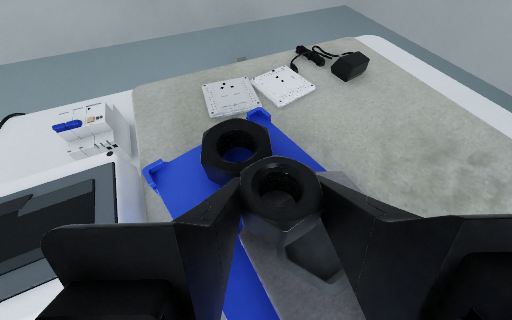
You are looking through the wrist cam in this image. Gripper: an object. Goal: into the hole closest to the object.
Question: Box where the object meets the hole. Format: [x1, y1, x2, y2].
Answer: [130, 10, 440, 320]
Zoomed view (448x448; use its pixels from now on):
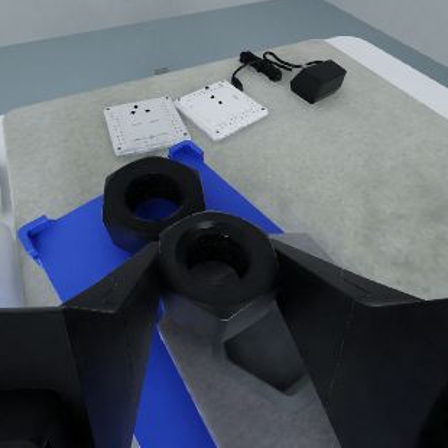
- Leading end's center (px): [212, 287]
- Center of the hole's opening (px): [276, 323]
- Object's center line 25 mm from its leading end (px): [216, 255]
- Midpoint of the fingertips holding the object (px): [207, 252]
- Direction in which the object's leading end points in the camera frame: [0.02, 0.67, 0.74]
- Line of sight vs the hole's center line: 22 degrees
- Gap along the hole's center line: 3.6 mm
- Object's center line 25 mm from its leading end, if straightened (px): [219, 265]
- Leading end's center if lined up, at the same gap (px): [278, 321]
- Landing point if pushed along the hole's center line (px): [211, 290]

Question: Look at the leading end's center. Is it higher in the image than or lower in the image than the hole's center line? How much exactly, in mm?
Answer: Higher, 13.7 mm

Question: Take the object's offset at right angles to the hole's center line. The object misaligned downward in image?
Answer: No

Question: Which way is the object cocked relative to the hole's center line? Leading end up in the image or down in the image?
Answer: Down
